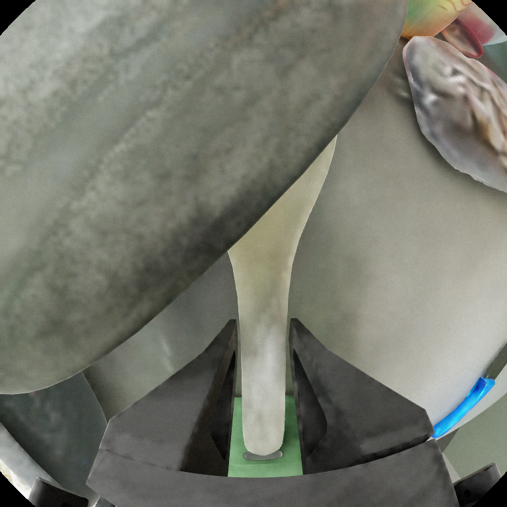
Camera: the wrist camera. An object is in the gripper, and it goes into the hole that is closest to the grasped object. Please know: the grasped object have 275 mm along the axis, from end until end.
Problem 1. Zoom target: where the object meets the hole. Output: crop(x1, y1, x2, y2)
crop(210, 350, 340, 480)
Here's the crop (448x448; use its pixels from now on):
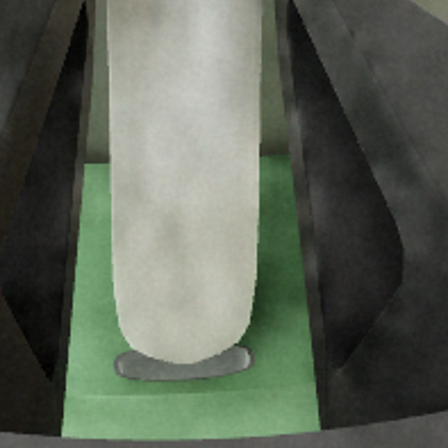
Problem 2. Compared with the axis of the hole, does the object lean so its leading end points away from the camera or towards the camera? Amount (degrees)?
Towards, 0.6 deg
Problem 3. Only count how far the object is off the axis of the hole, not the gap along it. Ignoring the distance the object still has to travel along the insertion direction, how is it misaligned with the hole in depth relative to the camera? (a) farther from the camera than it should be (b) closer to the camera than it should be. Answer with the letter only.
a
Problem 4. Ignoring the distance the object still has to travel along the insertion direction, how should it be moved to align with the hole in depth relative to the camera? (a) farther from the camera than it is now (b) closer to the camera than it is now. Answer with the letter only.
b
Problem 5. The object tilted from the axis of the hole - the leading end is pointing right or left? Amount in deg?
Left, 0.3 deg
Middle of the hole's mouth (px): (184, 362)
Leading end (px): (184, 349)
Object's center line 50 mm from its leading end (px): (185, 200)
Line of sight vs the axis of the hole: 30.6 deg
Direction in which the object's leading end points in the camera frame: [0.02, 0.99, 0.15]
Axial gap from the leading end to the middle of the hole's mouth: 3 mm
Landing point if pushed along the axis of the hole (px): (184, 356)
